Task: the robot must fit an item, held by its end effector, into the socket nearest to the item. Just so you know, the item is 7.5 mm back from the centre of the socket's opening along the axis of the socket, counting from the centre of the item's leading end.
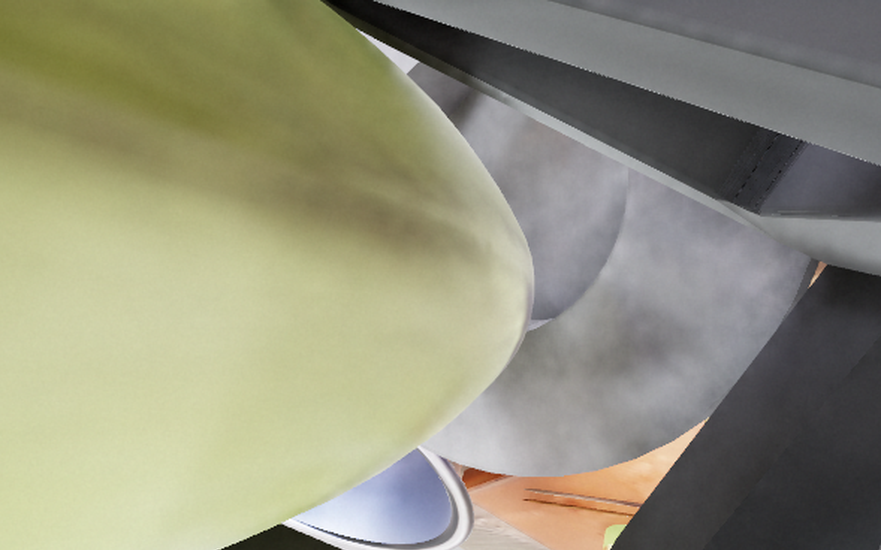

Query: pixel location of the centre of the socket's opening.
(473, 191)

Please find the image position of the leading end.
(429, 289)

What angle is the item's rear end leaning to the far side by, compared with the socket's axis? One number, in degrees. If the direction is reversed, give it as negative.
-1.4

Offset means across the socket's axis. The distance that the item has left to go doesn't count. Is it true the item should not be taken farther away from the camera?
Yes

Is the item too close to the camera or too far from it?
Too far

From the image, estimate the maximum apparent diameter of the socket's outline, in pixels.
309 px

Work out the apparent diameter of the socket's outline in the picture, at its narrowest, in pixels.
265 px

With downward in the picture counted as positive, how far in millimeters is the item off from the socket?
+18.8 mm

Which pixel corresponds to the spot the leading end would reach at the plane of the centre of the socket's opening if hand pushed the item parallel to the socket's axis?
(450, 286)

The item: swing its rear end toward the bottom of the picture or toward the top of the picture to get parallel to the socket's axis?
down

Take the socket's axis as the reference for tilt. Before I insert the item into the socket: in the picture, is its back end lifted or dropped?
Lifted

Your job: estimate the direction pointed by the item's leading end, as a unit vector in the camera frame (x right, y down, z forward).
[0.55, 0.06, 0.83]

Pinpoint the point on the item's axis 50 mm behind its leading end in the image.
(209, 260)
